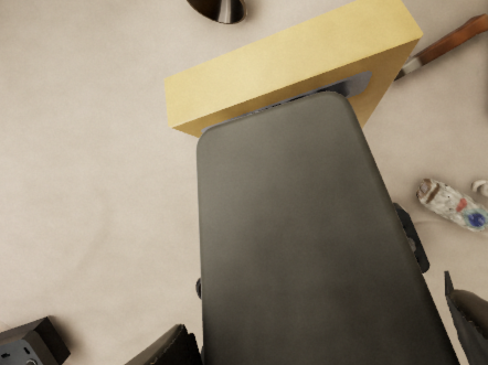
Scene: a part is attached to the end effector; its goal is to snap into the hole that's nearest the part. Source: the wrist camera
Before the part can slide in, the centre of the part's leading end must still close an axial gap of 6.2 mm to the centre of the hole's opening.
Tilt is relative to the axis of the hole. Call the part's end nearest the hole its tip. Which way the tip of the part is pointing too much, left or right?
It points too much to the right.
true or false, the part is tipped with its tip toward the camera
false
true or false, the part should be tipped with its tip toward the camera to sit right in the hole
true
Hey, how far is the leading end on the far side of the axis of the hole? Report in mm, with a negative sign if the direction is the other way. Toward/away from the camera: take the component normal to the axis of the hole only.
-17
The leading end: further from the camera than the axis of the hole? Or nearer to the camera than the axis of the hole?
nearer
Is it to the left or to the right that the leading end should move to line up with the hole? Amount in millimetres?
7 mm right
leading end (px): (267, 114)
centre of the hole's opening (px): (284, 110)
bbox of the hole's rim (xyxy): [214, 77, 354, 135]
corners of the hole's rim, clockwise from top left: (214, 126), (354, 77), (349, 95), (232, 135)
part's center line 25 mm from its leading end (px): (282, 185)
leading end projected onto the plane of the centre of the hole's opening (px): (263, 99)
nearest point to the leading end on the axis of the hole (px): (288, 123)
